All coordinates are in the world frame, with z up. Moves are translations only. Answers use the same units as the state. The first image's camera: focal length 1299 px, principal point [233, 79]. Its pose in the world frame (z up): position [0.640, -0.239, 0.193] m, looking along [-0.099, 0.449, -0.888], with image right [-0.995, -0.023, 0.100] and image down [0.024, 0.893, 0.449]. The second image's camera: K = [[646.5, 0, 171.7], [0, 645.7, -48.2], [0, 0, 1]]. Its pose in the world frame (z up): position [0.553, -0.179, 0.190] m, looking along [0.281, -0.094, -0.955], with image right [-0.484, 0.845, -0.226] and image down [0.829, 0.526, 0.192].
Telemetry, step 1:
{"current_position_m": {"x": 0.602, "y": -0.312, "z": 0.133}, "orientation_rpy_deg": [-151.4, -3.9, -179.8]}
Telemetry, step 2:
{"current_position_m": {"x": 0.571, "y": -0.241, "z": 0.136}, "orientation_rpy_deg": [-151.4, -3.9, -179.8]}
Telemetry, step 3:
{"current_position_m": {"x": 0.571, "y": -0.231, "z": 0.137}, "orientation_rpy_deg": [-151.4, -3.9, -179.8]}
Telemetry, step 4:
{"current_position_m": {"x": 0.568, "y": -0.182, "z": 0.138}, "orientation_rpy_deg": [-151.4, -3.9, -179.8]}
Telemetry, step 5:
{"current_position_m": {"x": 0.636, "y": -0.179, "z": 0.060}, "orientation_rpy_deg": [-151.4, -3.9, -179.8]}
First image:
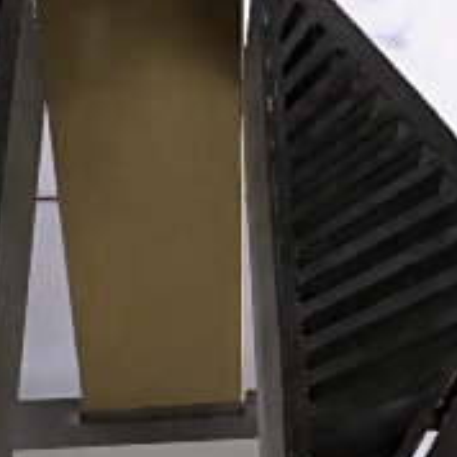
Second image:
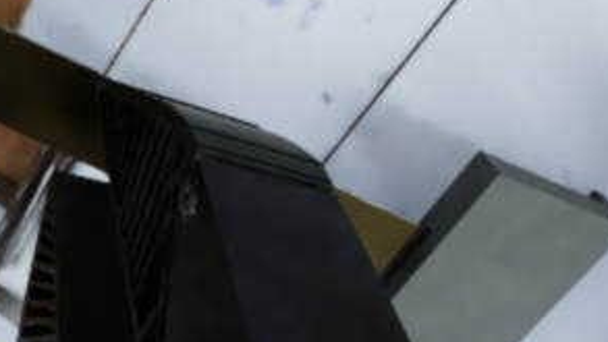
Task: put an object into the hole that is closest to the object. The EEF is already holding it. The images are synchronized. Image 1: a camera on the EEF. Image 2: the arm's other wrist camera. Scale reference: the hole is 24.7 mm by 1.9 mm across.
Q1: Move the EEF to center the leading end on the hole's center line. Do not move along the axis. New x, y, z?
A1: {"x": 0.636, "y": -0.179, "z": 0.060}
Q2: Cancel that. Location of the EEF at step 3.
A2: {"x": 0.571, "y": -0.231, "z": 0.137}
